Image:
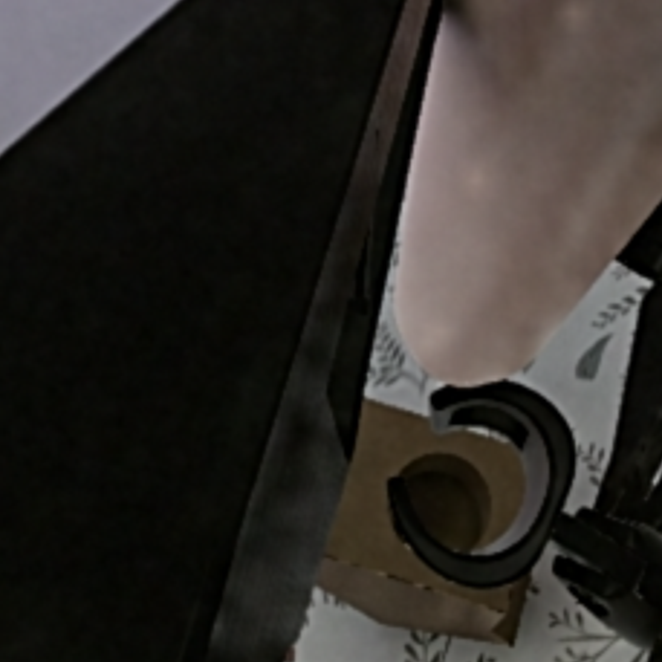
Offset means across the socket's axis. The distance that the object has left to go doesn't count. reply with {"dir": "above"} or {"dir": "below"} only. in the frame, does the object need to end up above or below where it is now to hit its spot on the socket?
{"dir": "above"}
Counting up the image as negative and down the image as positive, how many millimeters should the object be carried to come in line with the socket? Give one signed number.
-9.3 mm
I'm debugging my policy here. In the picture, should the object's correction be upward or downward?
Upward
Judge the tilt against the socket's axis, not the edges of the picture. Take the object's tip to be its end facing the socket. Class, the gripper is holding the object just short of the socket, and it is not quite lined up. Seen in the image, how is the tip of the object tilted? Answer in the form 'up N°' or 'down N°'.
up 8°
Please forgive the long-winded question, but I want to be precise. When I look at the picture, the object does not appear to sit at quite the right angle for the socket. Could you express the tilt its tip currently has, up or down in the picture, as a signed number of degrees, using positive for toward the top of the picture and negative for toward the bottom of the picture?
+8°
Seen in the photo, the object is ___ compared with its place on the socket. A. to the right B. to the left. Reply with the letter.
B
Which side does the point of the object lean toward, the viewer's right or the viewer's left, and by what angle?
The viewer's right, 2°
